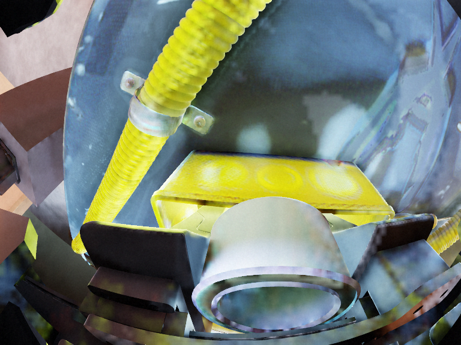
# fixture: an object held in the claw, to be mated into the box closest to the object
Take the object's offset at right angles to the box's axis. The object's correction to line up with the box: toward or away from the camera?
Away
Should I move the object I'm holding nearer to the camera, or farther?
I should move it farther.
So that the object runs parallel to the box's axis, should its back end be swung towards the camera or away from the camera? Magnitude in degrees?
Away, 6°
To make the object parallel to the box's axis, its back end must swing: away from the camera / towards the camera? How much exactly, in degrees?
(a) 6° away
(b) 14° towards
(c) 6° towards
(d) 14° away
a
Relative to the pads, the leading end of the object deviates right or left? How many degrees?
Right, 7°
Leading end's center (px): (270, 247)
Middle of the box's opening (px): (271, 254)
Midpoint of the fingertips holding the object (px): (250, 198)
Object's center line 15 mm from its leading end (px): (270, 288)
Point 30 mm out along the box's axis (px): (269, 312)
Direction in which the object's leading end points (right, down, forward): [0.14, -0.47, 0.87]
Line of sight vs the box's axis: 58°
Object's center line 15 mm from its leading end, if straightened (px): (269, 291)
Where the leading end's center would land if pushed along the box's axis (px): (269, 207)
